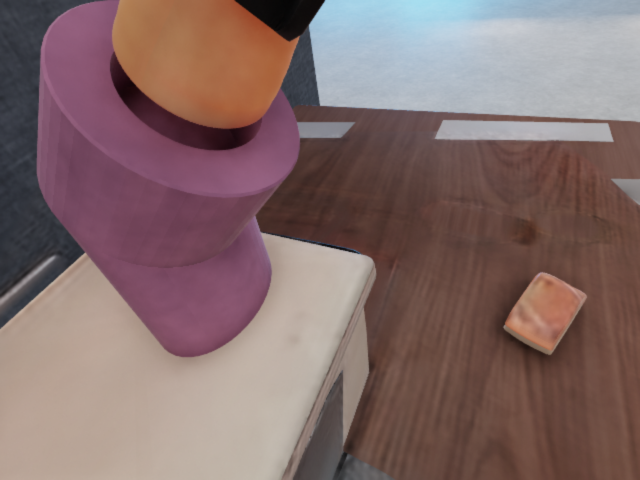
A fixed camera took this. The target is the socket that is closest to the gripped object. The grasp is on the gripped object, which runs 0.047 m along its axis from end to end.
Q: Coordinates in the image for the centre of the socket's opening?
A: [194, 91]
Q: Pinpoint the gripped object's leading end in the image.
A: [198, 70]
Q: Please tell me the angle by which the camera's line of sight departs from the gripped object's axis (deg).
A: 54°
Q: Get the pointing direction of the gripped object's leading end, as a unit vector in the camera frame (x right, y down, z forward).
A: [-0.55, 0.46, 0.69]
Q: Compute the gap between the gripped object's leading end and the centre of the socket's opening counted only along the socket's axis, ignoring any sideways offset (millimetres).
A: 7.8 mm
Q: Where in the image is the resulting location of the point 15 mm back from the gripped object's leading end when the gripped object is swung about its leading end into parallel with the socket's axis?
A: [221, 14]
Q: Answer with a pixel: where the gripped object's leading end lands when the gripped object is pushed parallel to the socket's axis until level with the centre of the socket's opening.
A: [188, 94]
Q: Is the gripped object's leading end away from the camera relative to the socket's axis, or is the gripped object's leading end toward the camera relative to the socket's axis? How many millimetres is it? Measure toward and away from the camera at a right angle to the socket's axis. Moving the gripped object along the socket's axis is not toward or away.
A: Toward, 2.1 mm
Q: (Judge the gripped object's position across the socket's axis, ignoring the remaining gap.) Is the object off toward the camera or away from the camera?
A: toward the camera
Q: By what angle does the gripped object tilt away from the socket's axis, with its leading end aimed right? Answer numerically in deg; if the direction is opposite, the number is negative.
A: -1
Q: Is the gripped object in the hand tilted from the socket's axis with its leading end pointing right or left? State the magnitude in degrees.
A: Left, 1°
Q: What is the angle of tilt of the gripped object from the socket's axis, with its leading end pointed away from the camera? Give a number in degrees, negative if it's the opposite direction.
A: 0
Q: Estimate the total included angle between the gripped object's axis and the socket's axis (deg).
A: 1°
